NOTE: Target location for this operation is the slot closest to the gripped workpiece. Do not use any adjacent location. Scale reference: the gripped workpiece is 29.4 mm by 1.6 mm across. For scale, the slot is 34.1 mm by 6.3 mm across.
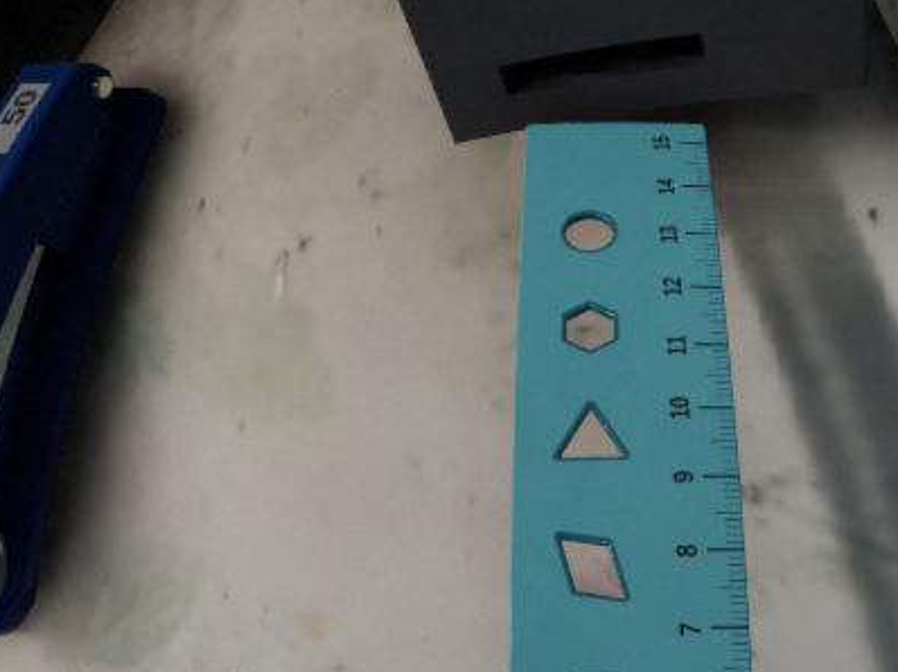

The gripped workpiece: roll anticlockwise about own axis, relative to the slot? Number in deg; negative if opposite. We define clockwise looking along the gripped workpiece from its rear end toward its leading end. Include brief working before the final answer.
Across its leading end, its midline runs from [526, 127] to [704, 126]
Matched to the slot, that would run from [529, 138] to [704, 115]
So it's rolled about 11° clockwise
Answer: -11

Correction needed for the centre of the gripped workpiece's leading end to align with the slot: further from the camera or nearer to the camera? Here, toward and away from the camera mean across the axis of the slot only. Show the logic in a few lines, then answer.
Leading end at [615, 125], slot at [602, 63]
Gap along the axis ≈ 7.8 mm
Pushed straight in, it lands at [614, 102]
Its miss has a component of 39.5 px further from the camera
Scale that way ≈ 4.83 px/mm
Offset = 39.5 / 4.83 = 8.2 mm
Answer: nearer

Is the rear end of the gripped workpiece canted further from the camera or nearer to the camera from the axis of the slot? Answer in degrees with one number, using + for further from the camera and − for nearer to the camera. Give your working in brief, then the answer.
Leading end at [615, 125]
50 mm back along its center line: [623, 378]
If it were straight, that would be at [626, 338]
The difference has a component of 44.8 px further from the camera
At about 4.98 px/mm, that's 44.8 / 4.98 = 9.0 mm
Its rear end leans asin(9.0 / 50) = 10° that way, so its leading end points nearer to the camera
Answer: 10
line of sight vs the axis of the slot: 29°
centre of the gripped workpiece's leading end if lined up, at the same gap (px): [603, 85]
